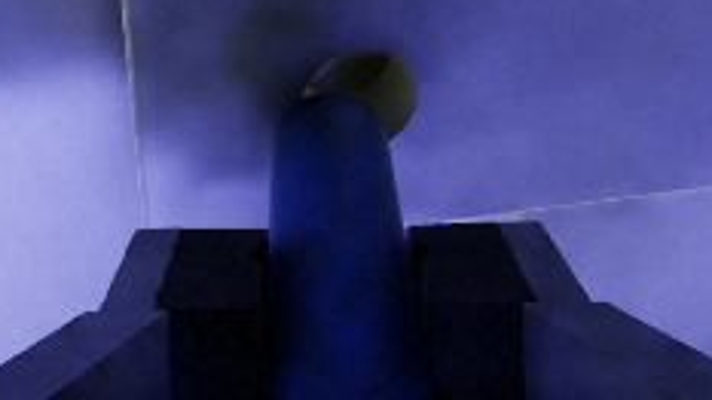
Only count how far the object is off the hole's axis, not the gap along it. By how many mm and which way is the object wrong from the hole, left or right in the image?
5.6 mm left

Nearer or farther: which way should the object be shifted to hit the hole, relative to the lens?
Nearer

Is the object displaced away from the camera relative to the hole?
Yes

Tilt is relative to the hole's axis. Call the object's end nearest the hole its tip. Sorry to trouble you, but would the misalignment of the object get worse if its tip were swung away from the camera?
Yes

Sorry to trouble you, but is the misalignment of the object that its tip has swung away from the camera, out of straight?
Yes

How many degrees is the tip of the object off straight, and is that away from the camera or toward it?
3°, away from the camera

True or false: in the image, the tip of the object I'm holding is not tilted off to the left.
True
